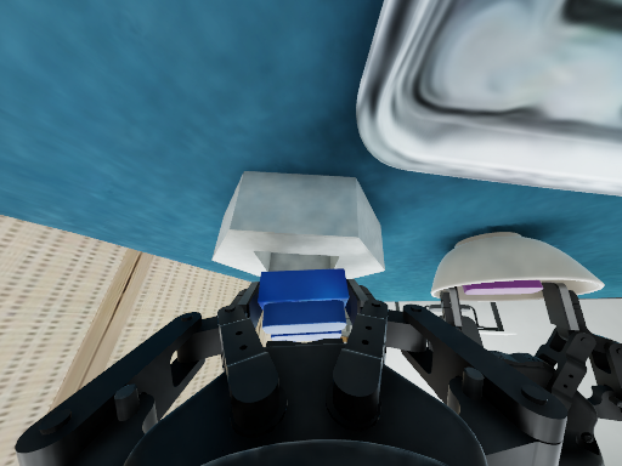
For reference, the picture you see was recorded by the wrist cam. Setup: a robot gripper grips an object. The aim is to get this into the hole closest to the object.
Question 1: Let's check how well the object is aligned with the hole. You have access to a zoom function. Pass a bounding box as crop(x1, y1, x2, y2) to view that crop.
crop(220, 210, 390, 380)
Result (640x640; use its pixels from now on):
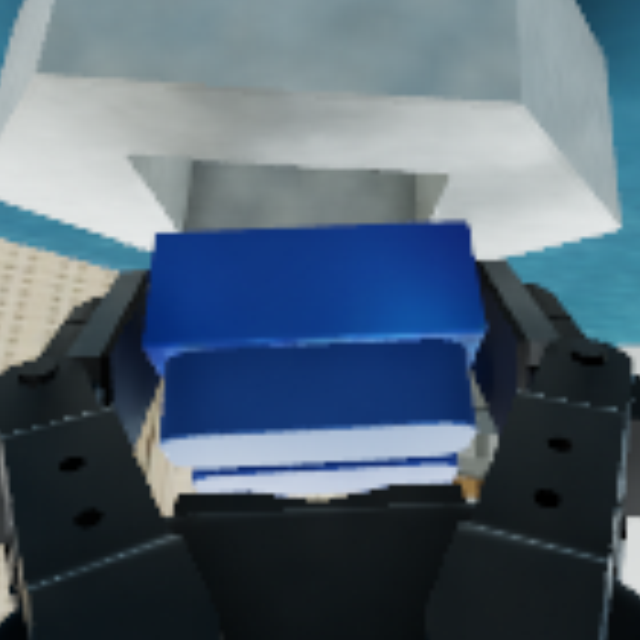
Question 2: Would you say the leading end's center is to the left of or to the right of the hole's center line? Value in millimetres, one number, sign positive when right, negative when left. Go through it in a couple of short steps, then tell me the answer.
Leading end at (316, 287), hole at (294, 210)
Gap along the axis ≈ 16.9 mm
Pushed straight in, it lands at (321, 213)
Its miss has a component of 27.7 px right
Scale that way ≈ 4.32 px/mm
Offset = 27.7 / 4.32 = 6.4 mm
Final answer: +6.4
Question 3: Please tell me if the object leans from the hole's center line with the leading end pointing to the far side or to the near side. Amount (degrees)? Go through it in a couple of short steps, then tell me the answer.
If it were straight, the object would be seen about 79° from end-on
It's seen about 68° from end-on
Its tail end leans 79 - 68 = 11° to the near side, so its leading end points to the far side
Final answer: 11 degrees to the far side
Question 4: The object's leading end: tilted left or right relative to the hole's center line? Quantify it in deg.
5 degrees left
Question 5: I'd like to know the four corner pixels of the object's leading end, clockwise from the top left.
(153, 229), (469, 216), (437, 329), (200, 340)
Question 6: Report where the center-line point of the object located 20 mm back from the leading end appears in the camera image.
(318, 379)
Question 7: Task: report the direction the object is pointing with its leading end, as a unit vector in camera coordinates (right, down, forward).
[-0.05, -0.80, 0.60]
